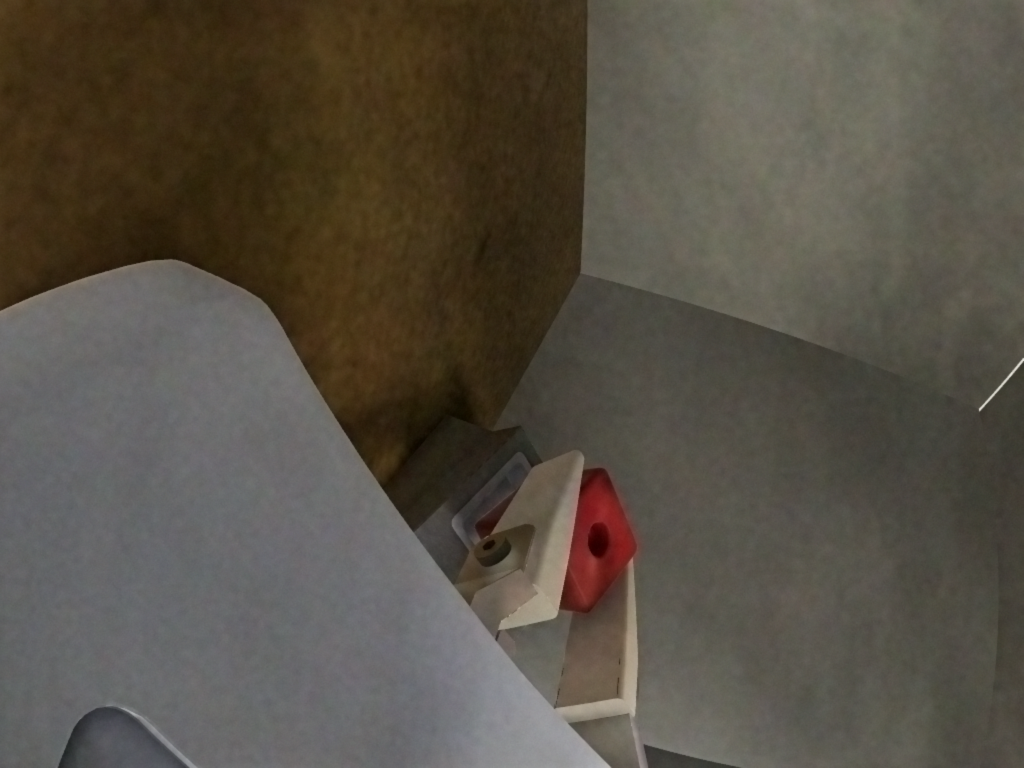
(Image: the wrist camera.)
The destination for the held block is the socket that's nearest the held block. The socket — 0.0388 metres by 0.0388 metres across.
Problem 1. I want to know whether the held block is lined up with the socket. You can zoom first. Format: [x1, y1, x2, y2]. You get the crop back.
[390, 410, 670, 690]
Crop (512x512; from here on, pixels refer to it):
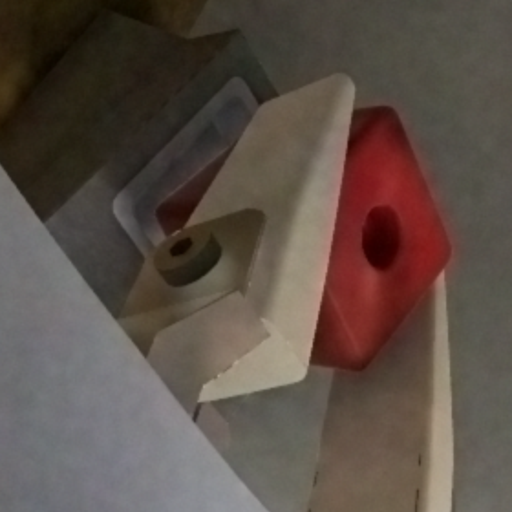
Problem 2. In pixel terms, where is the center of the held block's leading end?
(242, 233)
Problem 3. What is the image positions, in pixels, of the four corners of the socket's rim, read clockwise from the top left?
(237, 91), (317, 221), (224, 341), (126, 206)
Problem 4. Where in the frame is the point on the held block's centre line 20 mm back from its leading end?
(319, 235)
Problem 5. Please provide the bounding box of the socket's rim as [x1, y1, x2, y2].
[126, 91, 317, 341]
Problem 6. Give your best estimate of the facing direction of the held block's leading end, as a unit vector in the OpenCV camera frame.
[-0.67, 0.21, 0.71]
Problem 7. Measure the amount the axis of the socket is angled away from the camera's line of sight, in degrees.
42
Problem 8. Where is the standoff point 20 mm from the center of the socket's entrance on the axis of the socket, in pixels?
(298, 216)
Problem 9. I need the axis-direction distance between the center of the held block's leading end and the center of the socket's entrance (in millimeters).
14.3
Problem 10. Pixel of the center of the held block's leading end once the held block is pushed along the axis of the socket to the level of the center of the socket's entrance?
(195, 231)
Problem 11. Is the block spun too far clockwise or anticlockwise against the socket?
clockwise
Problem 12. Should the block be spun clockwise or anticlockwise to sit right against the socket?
anticlockwise
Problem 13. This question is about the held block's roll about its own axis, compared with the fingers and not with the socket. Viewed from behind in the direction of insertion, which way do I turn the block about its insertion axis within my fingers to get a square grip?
Anticlockwise
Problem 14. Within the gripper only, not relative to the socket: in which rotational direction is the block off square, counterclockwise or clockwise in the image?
Clockwise
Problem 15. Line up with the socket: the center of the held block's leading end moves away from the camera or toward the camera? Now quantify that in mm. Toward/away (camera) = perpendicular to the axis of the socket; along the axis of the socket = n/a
9.6 mm away
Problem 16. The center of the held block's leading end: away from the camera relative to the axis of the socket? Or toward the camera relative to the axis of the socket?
toward
